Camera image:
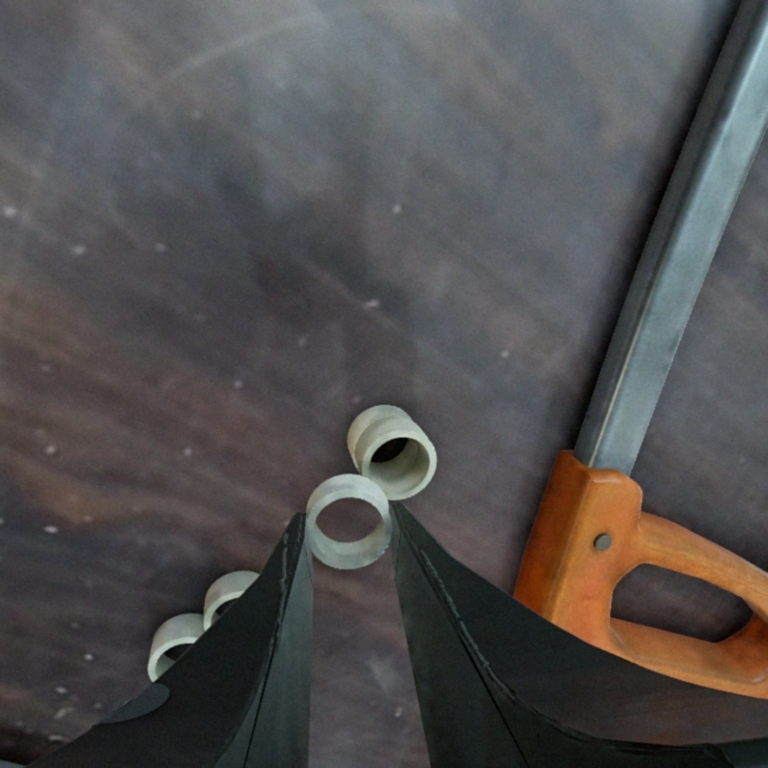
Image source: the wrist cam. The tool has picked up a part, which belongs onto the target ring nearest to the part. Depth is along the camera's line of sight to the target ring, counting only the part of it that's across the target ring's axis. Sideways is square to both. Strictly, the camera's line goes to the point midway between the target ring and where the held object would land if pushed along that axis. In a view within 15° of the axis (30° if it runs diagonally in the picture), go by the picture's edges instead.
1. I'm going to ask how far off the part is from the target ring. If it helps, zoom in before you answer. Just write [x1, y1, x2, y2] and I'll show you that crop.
[200, 370, 550, 720]
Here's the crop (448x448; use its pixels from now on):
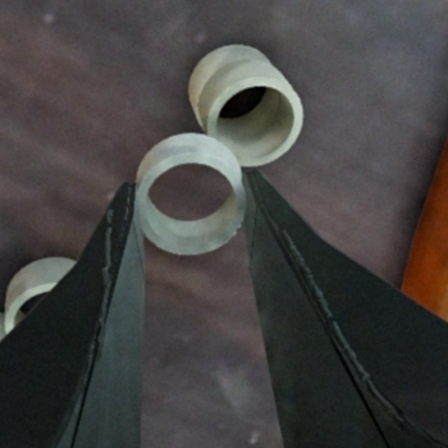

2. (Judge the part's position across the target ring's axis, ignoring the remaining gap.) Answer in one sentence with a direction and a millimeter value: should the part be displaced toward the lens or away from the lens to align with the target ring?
It should be displaced 1.6 mm toward the lens.

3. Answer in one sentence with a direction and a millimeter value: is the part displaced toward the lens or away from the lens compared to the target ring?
It is displaced 1.6 mm away from the lens.

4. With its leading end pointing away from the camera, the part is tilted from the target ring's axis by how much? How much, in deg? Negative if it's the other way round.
8

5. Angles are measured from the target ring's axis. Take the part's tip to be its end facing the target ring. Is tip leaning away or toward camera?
away

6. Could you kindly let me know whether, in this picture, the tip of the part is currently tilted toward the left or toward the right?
The tip is tilted toward the right.

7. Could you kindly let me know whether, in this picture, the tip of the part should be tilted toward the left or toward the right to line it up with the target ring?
The tip should be tilted toward the left.
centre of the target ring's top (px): (255,122)
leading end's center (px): (189,182)
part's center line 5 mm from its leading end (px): (190,193)
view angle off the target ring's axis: 31°
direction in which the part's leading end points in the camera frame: [-0.10, -0.23, 0.97]
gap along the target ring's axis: 7.3 mm
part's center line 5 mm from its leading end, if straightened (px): (193,195)
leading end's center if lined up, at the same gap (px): (265,139)
